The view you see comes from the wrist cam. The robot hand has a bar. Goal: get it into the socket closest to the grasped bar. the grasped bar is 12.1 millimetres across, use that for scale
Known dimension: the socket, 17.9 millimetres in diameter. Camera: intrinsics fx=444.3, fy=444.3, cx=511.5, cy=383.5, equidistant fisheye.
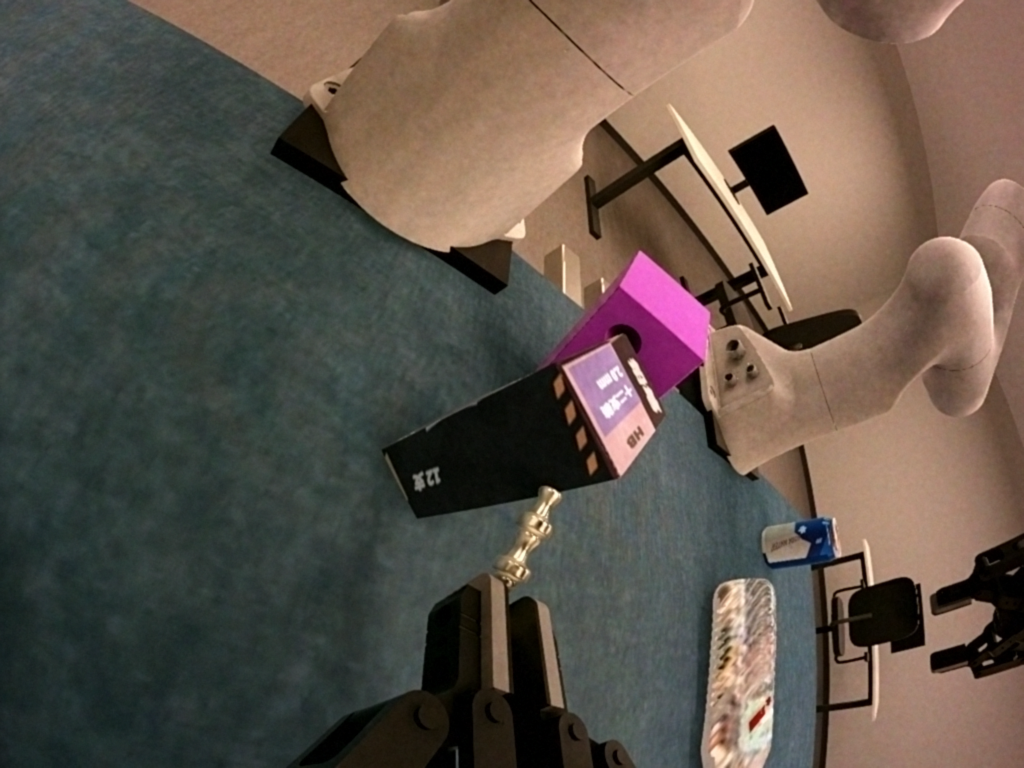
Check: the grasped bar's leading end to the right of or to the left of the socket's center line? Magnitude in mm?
0 mm
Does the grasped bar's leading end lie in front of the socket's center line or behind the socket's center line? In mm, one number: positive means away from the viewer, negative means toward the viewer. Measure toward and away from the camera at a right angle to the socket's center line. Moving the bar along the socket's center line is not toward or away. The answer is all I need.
7
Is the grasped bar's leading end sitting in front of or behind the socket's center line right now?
behind
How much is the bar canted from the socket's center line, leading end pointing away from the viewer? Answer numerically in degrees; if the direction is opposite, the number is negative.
-22
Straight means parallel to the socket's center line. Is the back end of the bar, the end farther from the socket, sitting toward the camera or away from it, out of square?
Away from it
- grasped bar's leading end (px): [552, 489]
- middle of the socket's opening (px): [622, 341]
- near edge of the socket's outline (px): [629, 326]
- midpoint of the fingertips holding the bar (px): [494, 620]
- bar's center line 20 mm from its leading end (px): [524, 543]
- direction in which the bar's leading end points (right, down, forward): [0.46, -0.78, 0.43]
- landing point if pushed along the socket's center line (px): [617, 352]
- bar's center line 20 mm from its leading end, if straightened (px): [528, 536]
